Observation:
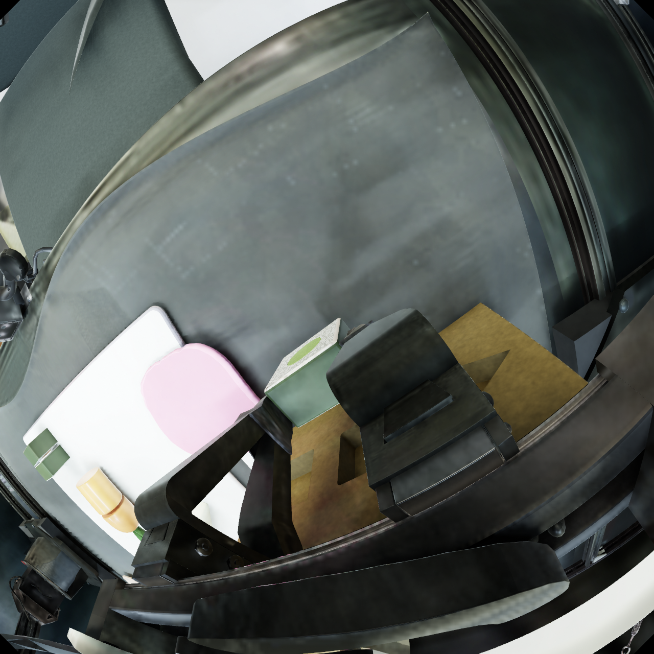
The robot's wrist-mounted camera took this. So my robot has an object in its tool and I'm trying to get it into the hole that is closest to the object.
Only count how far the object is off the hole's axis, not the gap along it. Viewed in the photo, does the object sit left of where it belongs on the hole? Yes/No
No
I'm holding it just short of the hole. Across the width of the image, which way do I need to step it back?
To the left.
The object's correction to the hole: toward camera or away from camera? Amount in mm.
Toward camera, 7.7 mm.
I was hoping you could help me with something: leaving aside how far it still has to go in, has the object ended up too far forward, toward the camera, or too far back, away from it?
back
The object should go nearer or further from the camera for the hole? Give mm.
Nearer, 7.7 mm.
